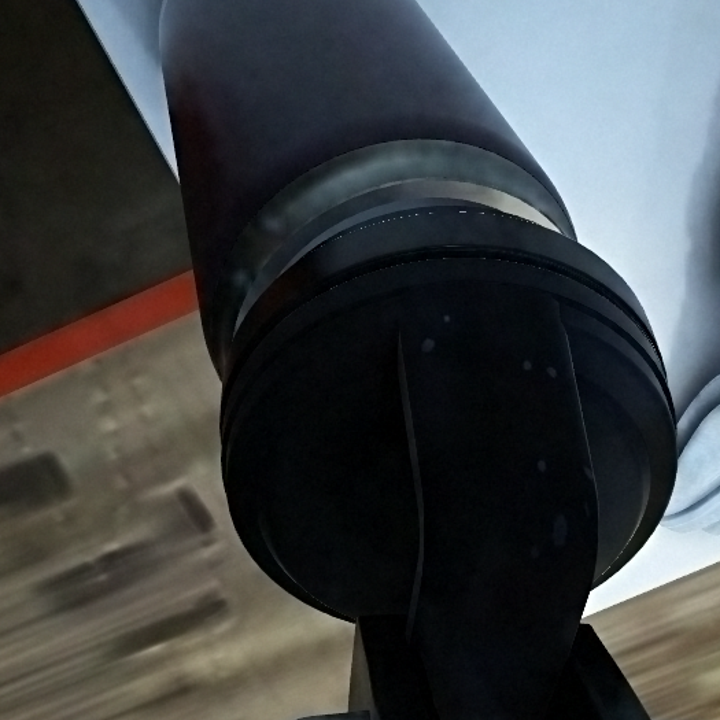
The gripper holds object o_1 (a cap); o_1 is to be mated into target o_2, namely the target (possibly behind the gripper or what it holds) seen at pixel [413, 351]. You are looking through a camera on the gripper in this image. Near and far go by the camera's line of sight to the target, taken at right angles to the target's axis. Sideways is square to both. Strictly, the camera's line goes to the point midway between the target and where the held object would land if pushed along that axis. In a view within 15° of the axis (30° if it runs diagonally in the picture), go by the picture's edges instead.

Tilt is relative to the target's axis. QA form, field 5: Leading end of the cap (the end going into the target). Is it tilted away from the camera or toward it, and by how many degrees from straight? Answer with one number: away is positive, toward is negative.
-2°
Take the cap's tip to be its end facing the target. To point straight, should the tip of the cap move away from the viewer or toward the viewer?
away
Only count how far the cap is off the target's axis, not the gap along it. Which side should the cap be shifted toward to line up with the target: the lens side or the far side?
the far side
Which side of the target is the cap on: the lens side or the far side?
the lens side
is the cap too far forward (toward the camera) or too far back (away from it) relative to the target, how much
too far forward, 13.8 mm
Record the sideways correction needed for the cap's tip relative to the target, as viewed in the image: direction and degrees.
Left, 10°
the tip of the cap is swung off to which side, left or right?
right
